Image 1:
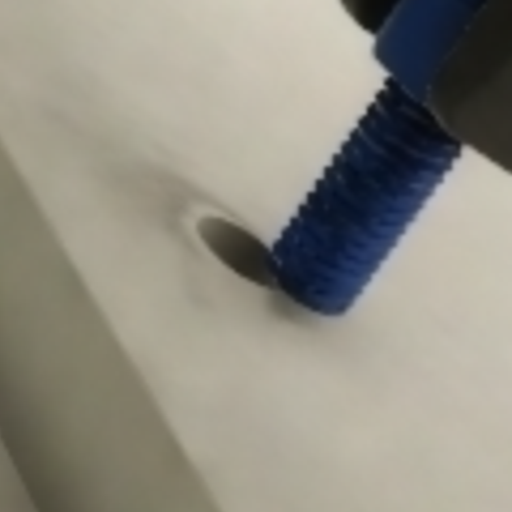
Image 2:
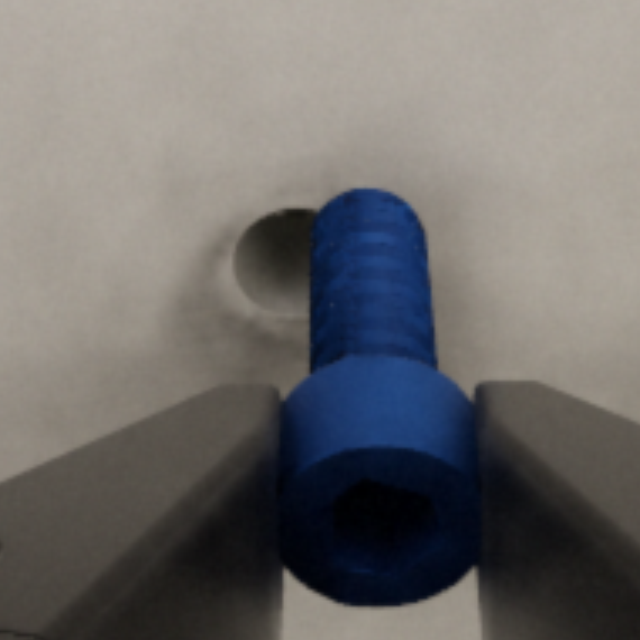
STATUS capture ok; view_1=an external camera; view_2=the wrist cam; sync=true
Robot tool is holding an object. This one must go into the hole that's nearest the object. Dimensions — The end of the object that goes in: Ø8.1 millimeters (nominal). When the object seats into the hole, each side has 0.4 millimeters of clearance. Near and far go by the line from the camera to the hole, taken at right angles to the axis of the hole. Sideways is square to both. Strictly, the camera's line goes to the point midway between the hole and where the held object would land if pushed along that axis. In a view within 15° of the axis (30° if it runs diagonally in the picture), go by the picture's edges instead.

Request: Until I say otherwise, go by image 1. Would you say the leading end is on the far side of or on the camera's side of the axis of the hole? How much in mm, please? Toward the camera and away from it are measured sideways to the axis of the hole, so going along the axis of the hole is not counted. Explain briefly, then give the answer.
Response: Image 1: leading end at (305, 285), hole at (243, 250)
Image 2: leading end at (367, 236), hole at (297, 264)
Let g be the gap along the axis, d the offset away from image 1's camera, and s the offset to the right in image 1
s ≈ 5.7 mm
In image 1 it looks 0.8 mm out along the axis: 0.93 g + 0.37 d - 0.01 s = 0.8
In image 2 it looks -1.9 mm out along the axis: 0.55 g - 0.55 d - 0.64 s = -1.9
Solving: g = 1.6 mm, d = -1.6 mm
Answer: Camera's side, 1.6 mm
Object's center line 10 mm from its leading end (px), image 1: (371, 191)
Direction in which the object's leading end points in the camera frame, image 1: [-0.43, 0.78, 0.45]
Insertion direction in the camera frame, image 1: [-0.49, 0.76, 0.43]
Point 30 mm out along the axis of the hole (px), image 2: (298, 557)
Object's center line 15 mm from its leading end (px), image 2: (373, 378)
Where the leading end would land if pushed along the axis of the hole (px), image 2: (366, 224)
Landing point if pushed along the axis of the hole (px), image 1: (294, 298)

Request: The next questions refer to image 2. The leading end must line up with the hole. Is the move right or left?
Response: Left

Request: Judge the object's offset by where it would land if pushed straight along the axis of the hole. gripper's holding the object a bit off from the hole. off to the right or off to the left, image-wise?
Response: to the right
